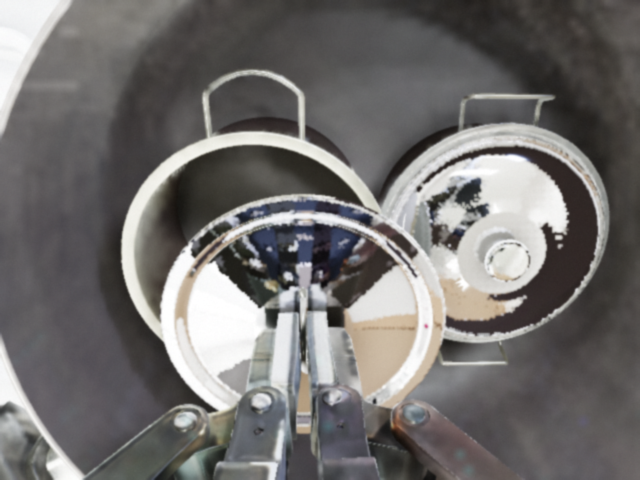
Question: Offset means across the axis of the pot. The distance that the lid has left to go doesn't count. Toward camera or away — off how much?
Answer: 15.6 mm away from the camera.
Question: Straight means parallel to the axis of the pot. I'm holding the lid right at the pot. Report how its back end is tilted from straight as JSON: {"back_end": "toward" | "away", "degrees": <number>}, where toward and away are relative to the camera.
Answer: {"back_end": "away", "degrees": 4}
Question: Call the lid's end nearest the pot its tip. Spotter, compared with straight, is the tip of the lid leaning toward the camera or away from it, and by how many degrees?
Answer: Toward the camera, 4°
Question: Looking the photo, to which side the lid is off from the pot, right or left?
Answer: Right
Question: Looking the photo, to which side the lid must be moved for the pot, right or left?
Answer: Left
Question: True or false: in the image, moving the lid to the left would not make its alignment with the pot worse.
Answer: True
